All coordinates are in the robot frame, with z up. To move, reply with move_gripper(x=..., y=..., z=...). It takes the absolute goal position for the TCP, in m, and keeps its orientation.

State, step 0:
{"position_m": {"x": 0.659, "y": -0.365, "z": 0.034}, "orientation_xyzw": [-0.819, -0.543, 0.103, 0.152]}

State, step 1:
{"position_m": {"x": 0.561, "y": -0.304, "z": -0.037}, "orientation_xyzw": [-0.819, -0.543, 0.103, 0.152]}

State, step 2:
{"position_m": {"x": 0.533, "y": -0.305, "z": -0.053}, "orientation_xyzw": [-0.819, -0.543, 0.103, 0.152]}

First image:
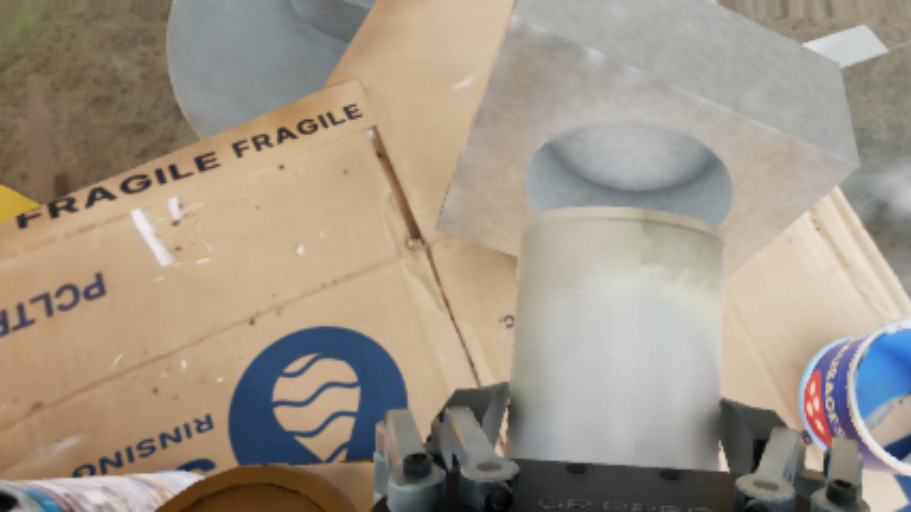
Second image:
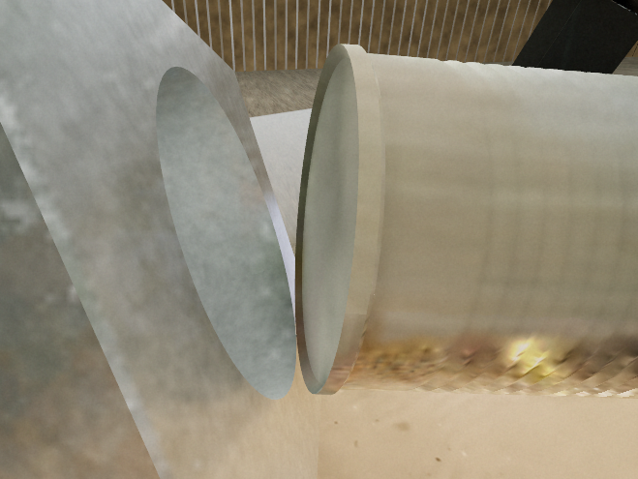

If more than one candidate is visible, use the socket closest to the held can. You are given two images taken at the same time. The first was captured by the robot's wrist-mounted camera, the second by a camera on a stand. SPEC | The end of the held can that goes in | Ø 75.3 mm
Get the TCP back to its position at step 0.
move_gripper(x=0.659, y=-0.365, z=0.034)
